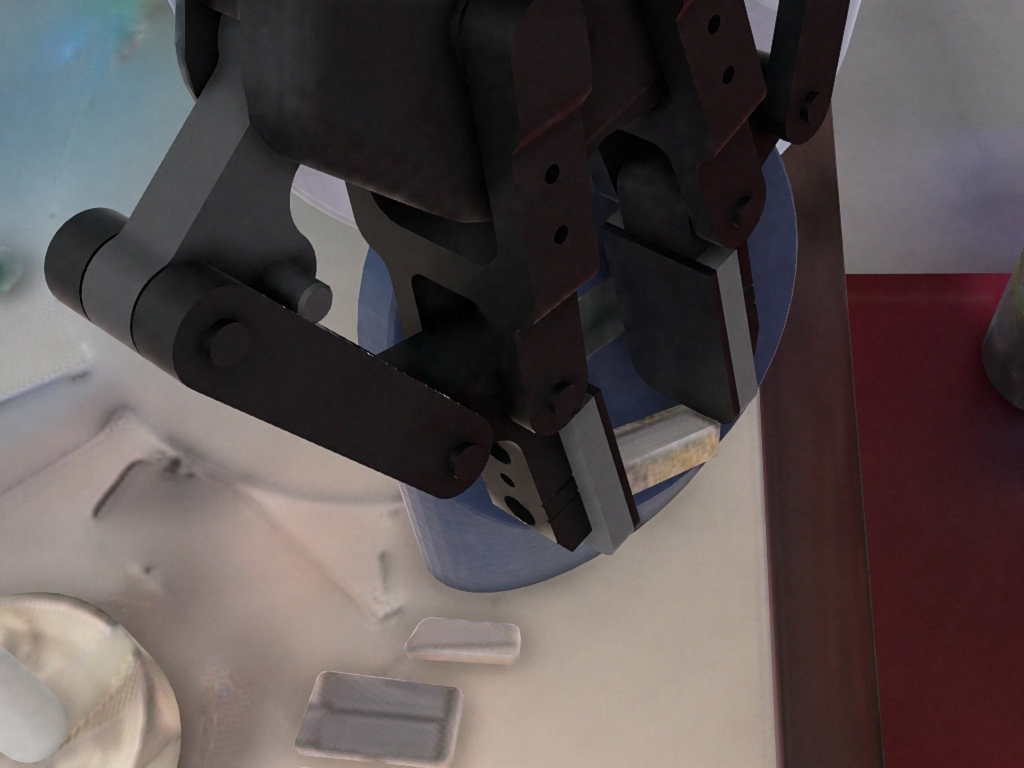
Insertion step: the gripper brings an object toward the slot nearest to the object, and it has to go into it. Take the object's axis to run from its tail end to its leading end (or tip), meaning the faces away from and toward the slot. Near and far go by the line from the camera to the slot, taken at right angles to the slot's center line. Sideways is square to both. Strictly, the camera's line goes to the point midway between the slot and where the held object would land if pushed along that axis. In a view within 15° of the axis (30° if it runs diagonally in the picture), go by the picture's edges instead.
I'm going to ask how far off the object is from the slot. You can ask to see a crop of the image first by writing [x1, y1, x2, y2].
[390, 80, 970, 660]
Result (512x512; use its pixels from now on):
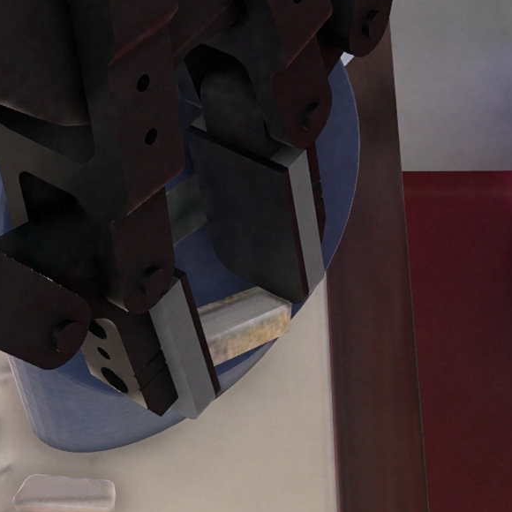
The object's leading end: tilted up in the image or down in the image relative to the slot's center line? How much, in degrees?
Down, 6 degrees
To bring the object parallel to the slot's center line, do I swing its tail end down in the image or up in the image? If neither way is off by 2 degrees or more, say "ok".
Down
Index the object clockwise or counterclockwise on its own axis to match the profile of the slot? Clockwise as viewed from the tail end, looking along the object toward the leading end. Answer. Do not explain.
Counterclockwise
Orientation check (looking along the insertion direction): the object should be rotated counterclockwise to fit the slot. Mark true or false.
True
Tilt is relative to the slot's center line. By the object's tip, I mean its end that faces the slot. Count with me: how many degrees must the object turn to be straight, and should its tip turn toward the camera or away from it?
9 degrees, away from the camera.
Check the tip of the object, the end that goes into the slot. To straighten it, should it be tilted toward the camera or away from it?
Away from it
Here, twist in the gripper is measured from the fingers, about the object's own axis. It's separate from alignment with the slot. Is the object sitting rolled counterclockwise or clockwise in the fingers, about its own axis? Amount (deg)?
Clockwise, 27 degrees
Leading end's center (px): (208, 314)
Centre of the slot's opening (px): (193, 202)
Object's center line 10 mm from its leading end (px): (246, 333)
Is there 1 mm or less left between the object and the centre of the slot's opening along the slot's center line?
No
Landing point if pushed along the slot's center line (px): (159, 282)
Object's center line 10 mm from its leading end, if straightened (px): (238, 335)
